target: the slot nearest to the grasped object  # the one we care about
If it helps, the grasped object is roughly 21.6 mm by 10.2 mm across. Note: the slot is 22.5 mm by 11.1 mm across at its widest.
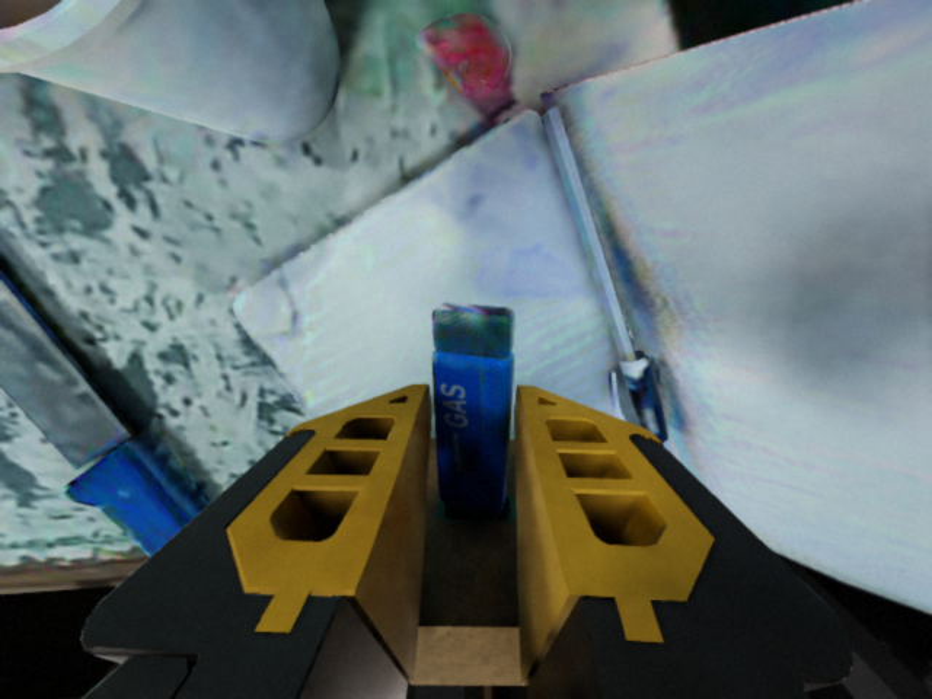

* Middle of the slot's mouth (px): (476, 506)
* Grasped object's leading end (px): (472, 501)
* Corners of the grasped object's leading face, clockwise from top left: (447, 483), (505, 497), (499, 521), (437, 504)
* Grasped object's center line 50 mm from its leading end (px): (473, 367)
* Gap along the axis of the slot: 2 mm
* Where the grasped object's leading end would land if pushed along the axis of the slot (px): (471, 505)
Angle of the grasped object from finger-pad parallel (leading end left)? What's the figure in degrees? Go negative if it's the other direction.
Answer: 0
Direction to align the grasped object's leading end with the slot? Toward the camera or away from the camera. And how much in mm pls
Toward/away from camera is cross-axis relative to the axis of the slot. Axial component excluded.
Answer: 0 mm
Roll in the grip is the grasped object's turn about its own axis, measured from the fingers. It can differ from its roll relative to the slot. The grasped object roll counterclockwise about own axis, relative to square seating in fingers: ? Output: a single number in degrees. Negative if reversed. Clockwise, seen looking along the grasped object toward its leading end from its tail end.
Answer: -15
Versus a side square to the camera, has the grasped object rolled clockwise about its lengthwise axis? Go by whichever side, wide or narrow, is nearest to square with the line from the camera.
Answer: Yes
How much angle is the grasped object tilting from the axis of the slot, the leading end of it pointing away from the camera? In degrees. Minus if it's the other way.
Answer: 5
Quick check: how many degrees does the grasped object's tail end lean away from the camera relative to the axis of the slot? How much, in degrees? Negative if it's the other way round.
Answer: -5
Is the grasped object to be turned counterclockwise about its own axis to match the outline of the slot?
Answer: Yes
